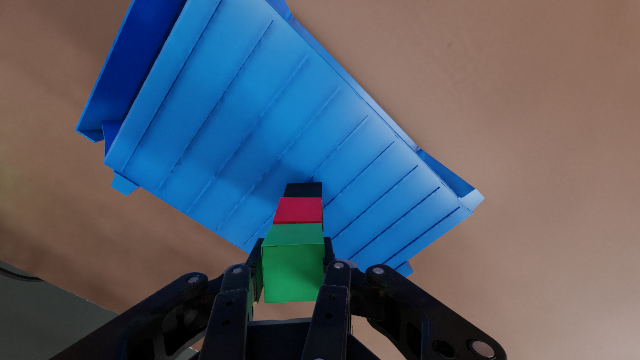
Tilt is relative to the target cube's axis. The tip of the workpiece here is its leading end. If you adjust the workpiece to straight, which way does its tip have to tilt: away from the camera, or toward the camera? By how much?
Toward the camera, 17 degrees
